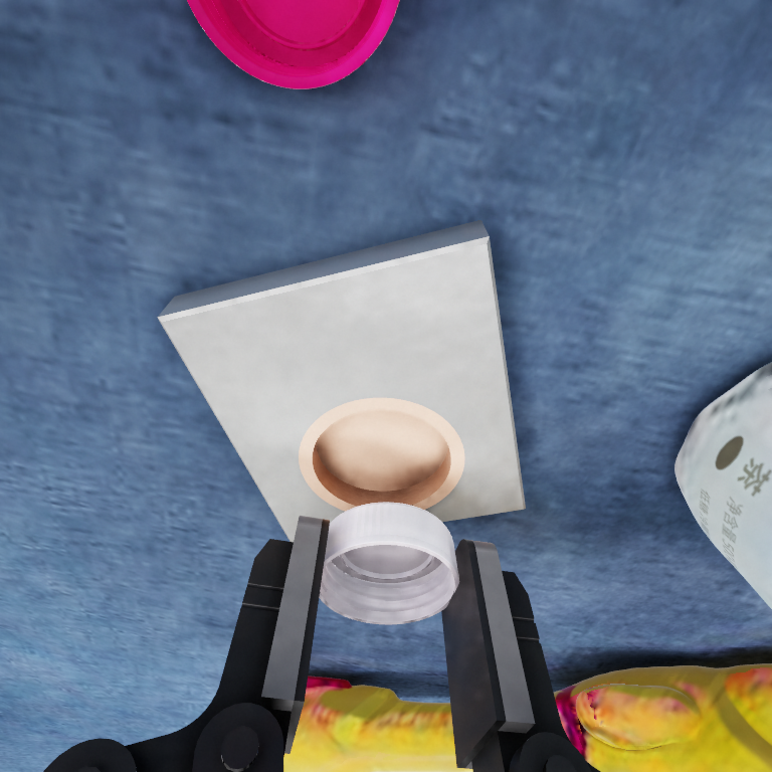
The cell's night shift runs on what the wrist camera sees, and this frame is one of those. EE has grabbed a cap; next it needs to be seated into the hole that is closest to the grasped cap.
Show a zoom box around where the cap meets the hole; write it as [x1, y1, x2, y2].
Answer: [230, 300, 530, 600]
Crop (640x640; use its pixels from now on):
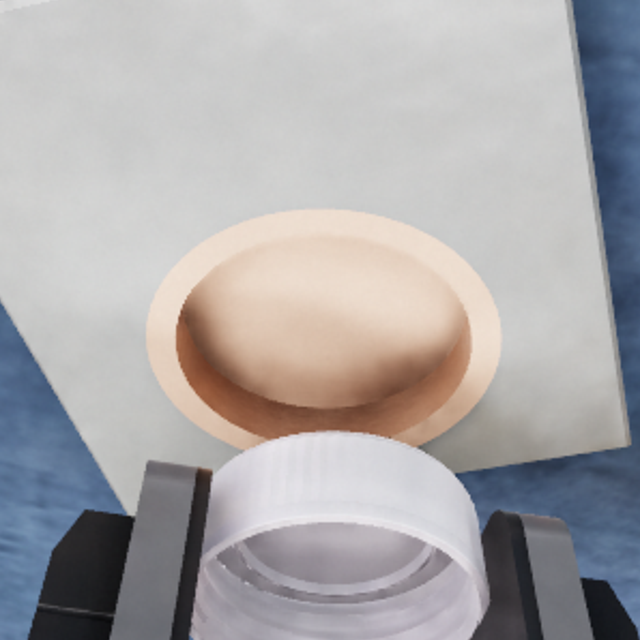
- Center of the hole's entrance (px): (323, 349)
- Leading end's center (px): (335, 519)
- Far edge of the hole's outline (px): (322, 447)
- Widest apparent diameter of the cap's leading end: 281 px
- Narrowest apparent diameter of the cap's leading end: 174 px
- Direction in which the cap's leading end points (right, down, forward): [0.01, -0.59, 0.81]
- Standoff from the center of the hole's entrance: 1.8 cm
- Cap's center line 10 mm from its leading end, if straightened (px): (334, 599)
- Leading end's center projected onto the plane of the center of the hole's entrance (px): (336, 400)
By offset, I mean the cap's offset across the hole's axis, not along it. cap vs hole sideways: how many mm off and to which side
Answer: 2 mm, right
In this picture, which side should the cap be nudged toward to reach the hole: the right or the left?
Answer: It should be nudged toward the left.
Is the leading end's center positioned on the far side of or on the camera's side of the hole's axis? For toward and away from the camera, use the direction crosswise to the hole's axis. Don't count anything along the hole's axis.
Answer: Far side
